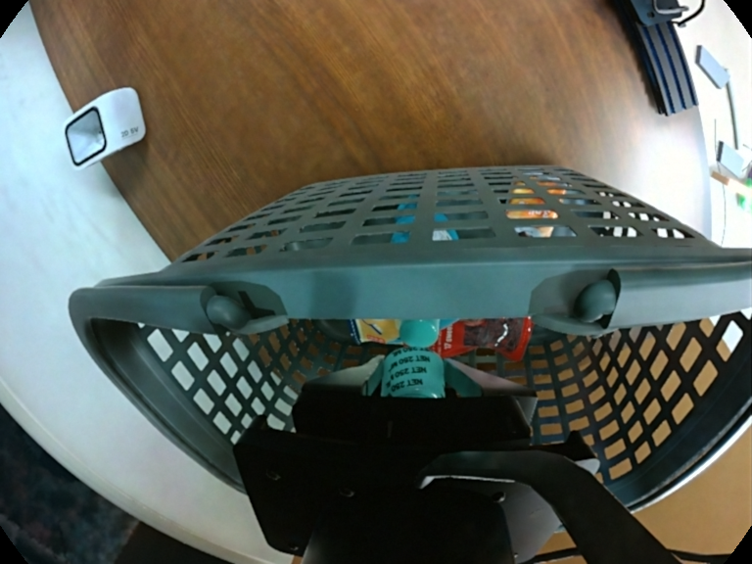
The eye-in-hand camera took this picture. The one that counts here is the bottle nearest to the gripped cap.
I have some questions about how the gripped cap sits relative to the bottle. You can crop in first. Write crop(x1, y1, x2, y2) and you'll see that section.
crop(340, 300, 480, 440)
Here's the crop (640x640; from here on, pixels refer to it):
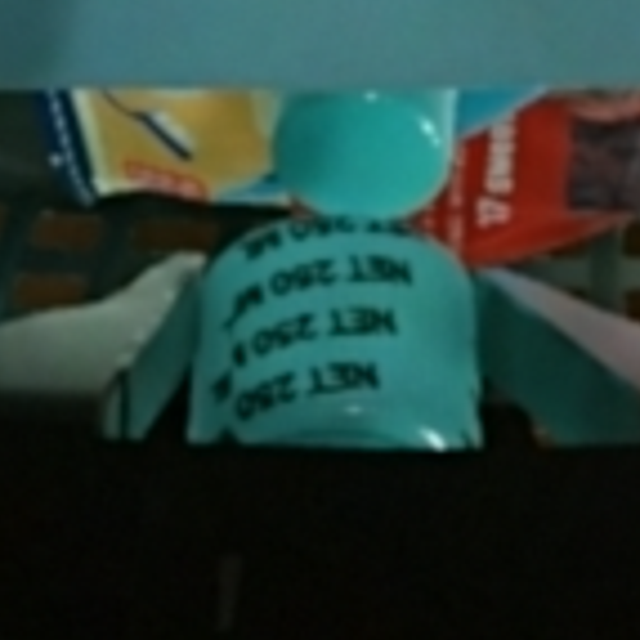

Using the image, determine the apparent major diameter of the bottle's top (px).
180 px

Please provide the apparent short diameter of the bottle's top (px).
128 px

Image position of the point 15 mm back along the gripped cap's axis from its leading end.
[335, 400]

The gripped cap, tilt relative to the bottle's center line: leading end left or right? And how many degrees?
left, 5°

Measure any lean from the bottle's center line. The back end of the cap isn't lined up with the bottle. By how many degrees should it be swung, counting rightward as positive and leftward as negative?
-5°

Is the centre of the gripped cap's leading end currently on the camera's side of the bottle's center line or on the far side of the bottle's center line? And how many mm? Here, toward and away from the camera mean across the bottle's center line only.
0 mm

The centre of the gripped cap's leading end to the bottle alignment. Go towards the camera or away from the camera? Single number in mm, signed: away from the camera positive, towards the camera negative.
0

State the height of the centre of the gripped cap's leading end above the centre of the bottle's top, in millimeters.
24 mm

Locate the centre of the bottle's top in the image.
[358, 162]

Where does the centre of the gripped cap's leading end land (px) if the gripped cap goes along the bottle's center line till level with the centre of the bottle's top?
[354, 163]

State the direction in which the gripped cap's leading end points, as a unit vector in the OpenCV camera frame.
[0.09, -0.56, 0.82]

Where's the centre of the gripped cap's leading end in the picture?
[336, 301]

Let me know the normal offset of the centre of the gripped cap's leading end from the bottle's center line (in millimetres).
1 mm
